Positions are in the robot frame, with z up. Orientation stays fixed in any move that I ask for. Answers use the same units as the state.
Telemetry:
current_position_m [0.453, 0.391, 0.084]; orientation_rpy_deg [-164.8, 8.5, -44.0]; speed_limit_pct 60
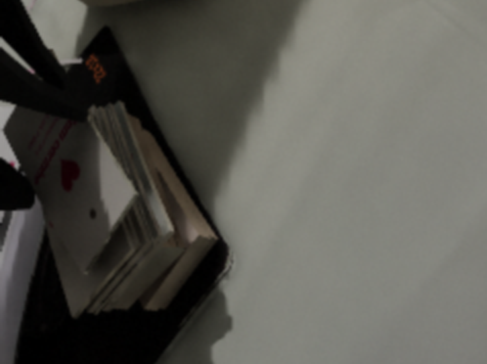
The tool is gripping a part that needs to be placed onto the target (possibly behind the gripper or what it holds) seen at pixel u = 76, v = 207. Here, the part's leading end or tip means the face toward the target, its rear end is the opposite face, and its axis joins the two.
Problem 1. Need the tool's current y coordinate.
0.391 m
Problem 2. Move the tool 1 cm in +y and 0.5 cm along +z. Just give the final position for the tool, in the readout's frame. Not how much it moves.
[0.453, 0.401, 0.089]
